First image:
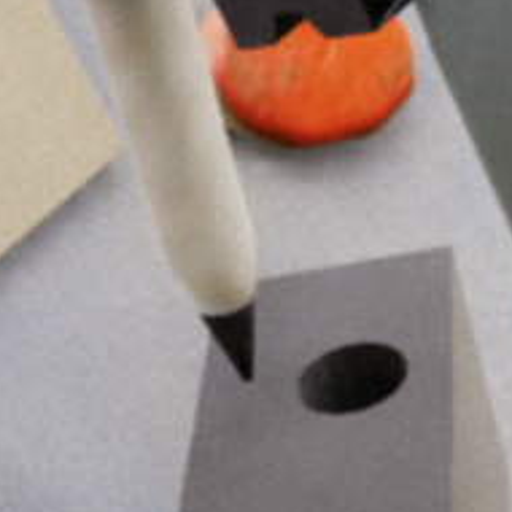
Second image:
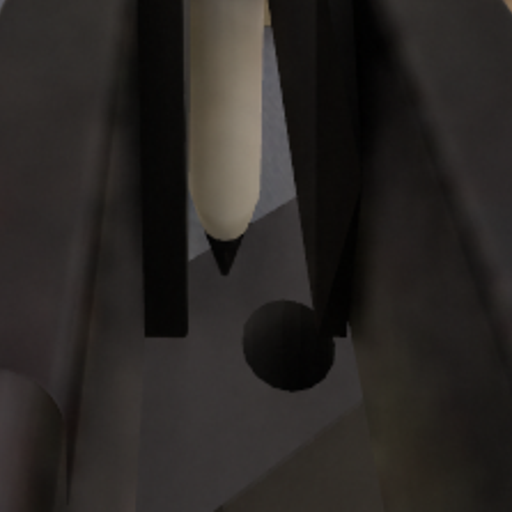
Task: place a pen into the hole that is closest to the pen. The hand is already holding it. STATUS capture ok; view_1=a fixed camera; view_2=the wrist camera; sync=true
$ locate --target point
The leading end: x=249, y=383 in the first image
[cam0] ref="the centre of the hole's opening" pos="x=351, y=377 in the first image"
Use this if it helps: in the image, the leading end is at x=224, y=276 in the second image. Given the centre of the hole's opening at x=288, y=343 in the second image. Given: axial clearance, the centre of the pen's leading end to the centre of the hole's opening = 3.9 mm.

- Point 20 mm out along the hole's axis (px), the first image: x=306, y=228
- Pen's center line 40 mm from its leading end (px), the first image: x=155, y=64
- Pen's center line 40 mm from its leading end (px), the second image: x=224, y=64
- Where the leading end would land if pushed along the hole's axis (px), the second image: x=224, y=295
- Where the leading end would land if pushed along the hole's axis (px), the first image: x=258, y=410
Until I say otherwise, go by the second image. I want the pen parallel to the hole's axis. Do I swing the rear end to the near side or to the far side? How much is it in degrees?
Far side, 3°
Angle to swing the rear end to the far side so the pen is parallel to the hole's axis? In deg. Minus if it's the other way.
3
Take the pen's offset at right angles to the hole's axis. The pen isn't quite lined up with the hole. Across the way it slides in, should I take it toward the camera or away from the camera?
toward
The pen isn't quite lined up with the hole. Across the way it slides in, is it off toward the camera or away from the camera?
away
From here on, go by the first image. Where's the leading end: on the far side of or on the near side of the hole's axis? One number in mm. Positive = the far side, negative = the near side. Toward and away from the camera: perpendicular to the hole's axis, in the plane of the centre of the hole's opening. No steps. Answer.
-0.5
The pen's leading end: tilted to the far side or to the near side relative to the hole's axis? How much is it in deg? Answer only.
Far side, 3°
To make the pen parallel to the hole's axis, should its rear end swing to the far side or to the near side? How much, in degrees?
Far side, 3°
